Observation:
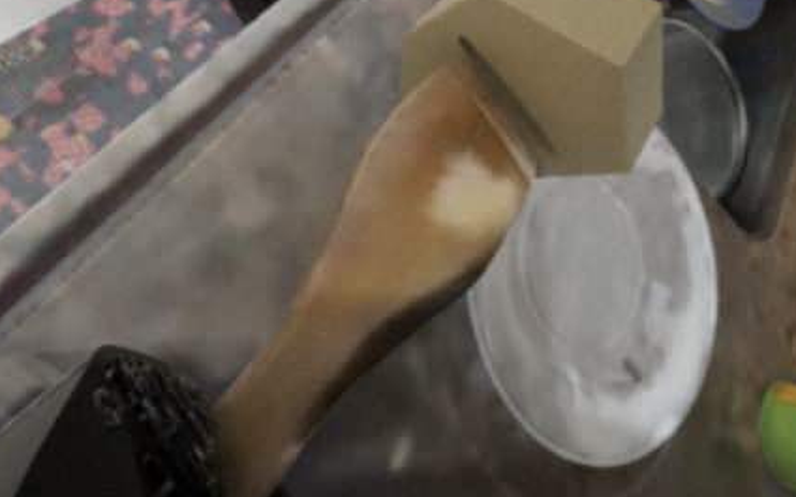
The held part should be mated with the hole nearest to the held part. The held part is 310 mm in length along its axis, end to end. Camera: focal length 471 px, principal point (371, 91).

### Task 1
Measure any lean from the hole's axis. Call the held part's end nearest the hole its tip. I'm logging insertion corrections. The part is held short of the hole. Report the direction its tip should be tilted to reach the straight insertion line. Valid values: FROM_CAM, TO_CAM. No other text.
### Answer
TO_CAM
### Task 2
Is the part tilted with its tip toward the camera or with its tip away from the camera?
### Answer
It's tilted 16° with its tip away from the camera.
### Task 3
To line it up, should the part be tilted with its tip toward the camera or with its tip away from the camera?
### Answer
Tilt it 16° with its tip toward the camera.
